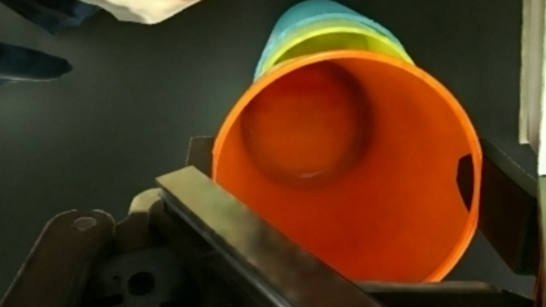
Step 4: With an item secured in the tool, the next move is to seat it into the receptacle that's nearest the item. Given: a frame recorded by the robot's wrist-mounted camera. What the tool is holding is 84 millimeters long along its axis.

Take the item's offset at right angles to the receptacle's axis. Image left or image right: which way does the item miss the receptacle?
Image left

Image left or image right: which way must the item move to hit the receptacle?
Image right

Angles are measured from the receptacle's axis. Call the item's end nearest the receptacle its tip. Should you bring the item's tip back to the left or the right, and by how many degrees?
The right, 6°

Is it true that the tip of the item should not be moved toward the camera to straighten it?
No

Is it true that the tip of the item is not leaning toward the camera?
Yes

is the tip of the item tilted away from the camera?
yes
